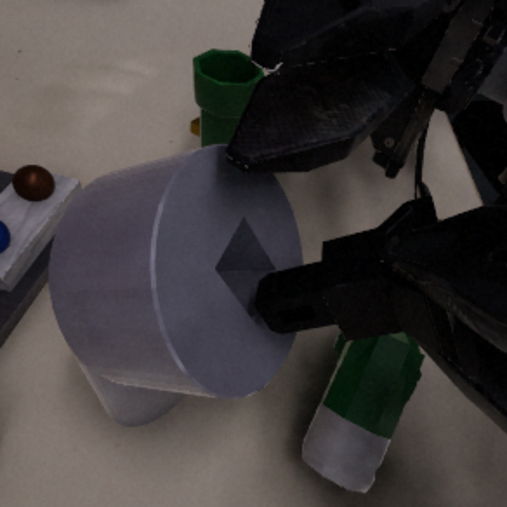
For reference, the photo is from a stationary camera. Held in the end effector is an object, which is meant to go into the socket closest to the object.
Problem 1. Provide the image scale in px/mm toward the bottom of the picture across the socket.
4.1
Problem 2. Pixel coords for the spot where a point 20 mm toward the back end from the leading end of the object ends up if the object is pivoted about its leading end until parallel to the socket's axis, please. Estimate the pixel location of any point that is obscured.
[339, 306]
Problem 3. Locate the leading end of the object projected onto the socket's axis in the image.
[254, 268]
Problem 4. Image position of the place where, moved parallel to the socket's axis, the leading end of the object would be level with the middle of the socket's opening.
[258, 306]
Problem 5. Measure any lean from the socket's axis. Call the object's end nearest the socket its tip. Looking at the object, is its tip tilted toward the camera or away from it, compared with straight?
toward
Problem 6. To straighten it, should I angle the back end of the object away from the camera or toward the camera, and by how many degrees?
Toward the camera, 8.6 degrees
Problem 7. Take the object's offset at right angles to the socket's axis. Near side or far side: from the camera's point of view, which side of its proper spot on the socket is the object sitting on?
Far side
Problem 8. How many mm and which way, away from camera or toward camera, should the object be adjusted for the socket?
4 mm toward the camera.
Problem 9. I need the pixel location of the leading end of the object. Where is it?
[264, 306]
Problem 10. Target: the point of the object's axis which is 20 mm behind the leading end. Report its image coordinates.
[341, 289]
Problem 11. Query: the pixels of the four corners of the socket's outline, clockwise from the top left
[243, 216], [276, 269], [253, 321], [214, 268]
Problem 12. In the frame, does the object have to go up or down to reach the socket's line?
It has to go up in the frame.
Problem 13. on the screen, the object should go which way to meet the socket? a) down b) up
b
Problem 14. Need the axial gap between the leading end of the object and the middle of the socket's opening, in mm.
2
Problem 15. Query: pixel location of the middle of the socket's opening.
[248, 269]
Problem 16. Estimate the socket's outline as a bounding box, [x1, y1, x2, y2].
[214, 216, 276, 321]
